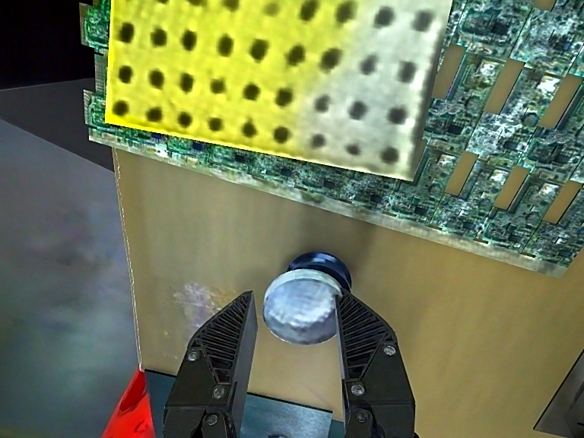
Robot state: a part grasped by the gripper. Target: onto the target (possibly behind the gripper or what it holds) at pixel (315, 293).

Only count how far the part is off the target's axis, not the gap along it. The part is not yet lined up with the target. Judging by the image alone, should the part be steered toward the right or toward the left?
Toward the right
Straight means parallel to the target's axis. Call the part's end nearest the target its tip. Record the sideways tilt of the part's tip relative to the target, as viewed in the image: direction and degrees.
Left, 9°
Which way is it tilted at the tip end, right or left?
left
